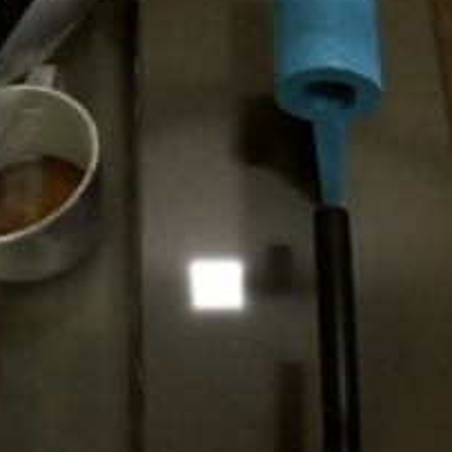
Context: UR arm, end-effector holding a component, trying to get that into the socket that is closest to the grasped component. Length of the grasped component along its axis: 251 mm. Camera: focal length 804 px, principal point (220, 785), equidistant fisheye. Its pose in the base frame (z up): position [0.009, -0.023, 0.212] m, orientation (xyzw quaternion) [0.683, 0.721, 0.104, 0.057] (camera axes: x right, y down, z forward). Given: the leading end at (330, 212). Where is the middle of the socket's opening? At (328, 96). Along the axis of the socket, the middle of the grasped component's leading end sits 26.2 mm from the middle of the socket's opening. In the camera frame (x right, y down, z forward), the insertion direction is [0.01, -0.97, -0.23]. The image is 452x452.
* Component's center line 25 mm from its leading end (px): (336, 308)
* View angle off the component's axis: 56°
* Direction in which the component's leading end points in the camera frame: [-0.01, -0.99, -0.12]
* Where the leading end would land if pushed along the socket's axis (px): (327, 119)
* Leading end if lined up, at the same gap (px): (331, 191)
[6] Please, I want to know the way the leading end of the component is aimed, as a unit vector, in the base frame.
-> [-0.99, -0.06, -0.11]
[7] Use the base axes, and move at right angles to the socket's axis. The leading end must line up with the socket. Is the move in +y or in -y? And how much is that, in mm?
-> 1.7 mm -y
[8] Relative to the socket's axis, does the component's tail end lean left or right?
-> Right
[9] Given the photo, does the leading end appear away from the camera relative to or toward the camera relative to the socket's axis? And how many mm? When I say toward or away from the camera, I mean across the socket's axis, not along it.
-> 9.7 mm away
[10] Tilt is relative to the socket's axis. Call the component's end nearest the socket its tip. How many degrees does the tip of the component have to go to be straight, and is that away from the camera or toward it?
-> 6°, toward the camera
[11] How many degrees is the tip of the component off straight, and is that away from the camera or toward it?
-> 6°, away from the camera
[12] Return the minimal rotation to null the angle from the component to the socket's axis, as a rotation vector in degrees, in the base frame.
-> [0, 6, -1]
